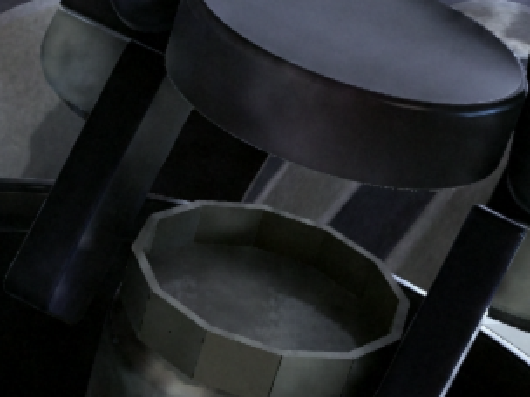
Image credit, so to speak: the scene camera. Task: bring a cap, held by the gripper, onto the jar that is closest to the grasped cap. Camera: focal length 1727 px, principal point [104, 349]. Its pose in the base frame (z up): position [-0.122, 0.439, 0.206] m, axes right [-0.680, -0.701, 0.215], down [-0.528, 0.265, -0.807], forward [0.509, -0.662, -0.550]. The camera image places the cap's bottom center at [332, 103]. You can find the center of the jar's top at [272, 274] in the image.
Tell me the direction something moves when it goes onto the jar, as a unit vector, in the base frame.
[0.00, 0.00, -1.00]
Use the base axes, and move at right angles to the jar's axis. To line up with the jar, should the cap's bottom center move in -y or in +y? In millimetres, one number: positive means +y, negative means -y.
+1.6
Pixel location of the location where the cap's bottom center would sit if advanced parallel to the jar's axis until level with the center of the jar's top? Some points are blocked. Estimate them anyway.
[278, 271]
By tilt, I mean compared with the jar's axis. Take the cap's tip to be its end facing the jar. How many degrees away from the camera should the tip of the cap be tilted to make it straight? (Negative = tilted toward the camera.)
2°
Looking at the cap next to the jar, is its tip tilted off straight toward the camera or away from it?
Its tip is tilted off toward the camera.
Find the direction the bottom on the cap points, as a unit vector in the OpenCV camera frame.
[-0.24, 0.82, 0.52]
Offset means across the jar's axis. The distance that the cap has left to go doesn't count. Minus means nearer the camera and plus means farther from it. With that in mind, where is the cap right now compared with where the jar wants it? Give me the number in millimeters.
+1.5 mm
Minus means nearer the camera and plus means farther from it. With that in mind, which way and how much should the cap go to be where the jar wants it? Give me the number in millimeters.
-1.5 mm
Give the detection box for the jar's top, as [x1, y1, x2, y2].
[133, 200, 408, 358]
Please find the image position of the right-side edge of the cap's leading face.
[501, 158]
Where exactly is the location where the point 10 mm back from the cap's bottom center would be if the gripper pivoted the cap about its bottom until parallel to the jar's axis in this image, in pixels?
[355, 32]
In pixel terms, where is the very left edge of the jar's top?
[136, 231]
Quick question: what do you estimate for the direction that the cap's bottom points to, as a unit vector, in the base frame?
[0.00, 0.04, -1.00]
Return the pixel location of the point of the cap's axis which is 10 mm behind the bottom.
[357, 32]
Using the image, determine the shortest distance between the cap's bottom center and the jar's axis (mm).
1.6 mm
